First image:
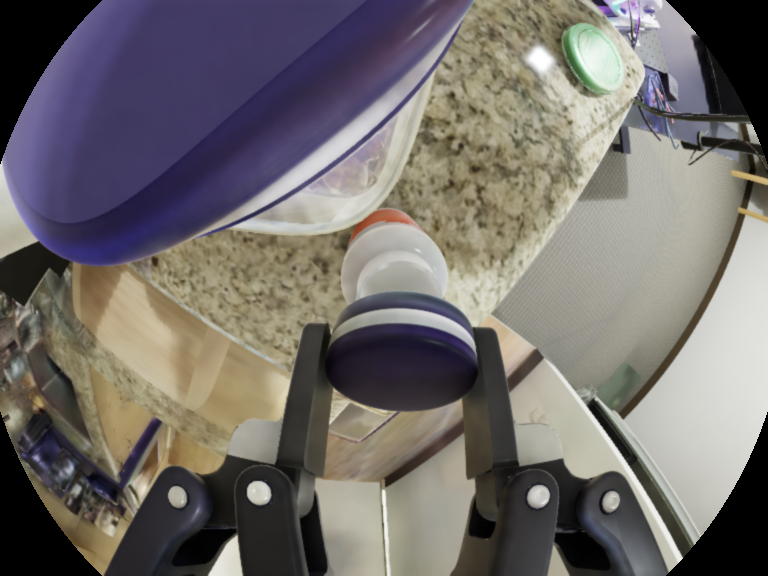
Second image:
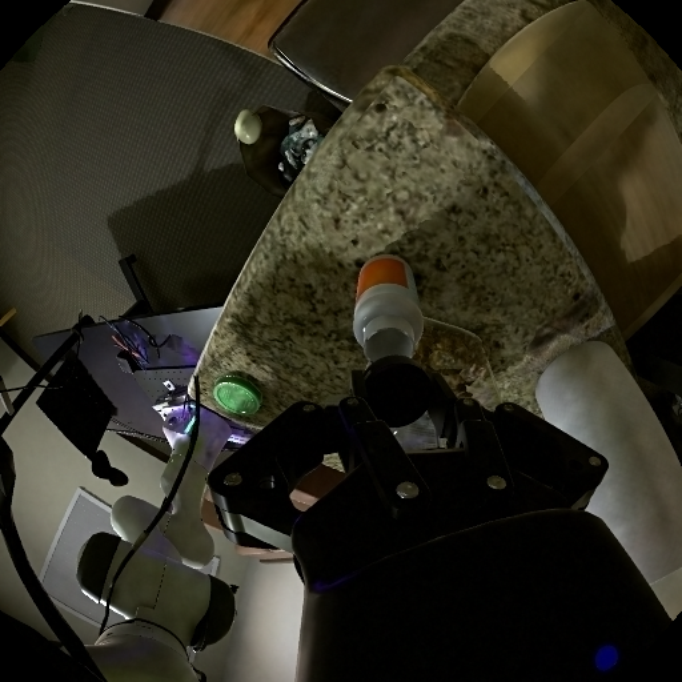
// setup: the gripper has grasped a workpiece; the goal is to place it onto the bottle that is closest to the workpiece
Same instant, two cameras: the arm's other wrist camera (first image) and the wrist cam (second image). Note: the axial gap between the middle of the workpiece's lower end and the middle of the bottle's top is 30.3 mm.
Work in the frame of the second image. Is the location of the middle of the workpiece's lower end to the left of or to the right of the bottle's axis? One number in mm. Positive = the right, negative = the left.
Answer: 1.8
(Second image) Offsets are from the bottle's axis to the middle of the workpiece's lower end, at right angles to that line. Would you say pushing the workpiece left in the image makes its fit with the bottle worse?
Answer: No
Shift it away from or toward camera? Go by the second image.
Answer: Toward
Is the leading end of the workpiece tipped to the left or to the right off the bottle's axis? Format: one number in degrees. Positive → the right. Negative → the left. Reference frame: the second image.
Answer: -10
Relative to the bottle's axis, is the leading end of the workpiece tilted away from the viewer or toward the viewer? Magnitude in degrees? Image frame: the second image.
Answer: Away, 19°
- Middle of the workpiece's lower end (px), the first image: (403, 339)
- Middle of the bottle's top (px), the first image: (399, 302)
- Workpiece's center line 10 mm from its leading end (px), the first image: (401, 369)
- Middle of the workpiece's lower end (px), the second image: (393, 386)
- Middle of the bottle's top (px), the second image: (389, 349)
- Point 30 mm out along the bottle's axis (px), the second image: (389, 382)
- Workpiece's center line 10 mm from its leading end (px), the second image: (396, 394)
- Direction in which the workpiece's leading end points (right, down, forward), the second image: [-0.03, -0.31, 0.95]
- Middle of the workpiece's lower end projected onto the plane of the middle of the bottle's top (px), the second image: (392, 352)
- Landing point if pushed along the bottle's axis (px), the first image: (394, 295)
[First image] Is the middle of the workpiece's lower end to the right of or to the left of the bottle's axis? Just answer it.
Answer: Left
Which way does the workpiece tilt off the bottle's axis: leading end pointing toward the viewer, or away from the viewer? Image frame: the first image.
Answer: Toward
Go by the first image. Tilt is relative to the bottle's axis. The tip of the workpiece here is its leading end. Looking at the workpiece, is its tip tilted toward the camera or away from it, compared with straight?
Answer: toward
